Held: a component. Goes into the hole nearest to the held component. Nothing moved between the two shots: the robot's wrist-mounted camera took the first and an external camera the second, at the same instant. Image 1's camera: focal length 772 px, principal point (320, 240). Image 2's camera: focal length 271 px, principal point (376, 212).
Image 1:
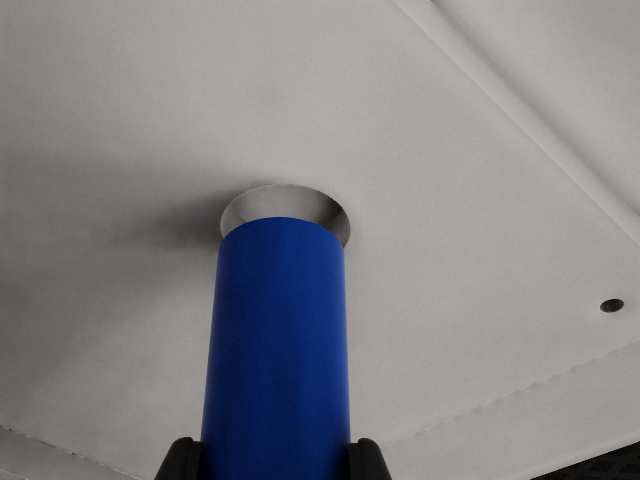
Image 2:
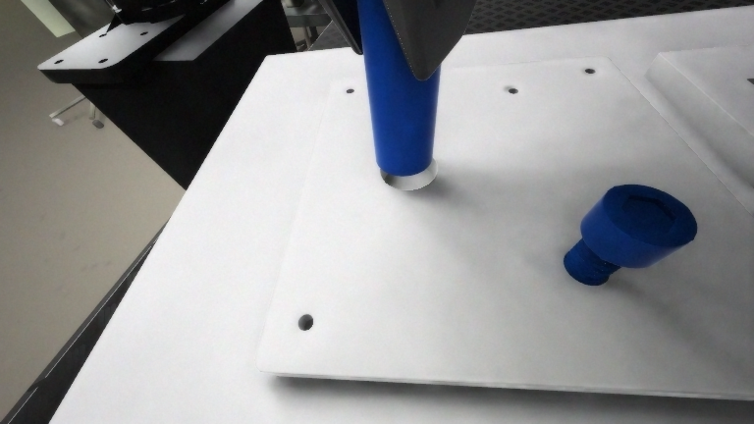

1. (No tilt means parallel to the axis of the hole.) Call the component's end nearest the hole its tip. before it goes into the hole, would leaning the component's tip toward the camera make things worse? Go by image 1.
yes
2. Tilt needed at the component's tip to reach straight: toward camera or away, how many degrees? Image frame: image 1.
Away, 3°
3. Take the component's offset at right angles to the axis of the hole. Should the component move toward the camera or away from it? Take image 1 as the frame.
away
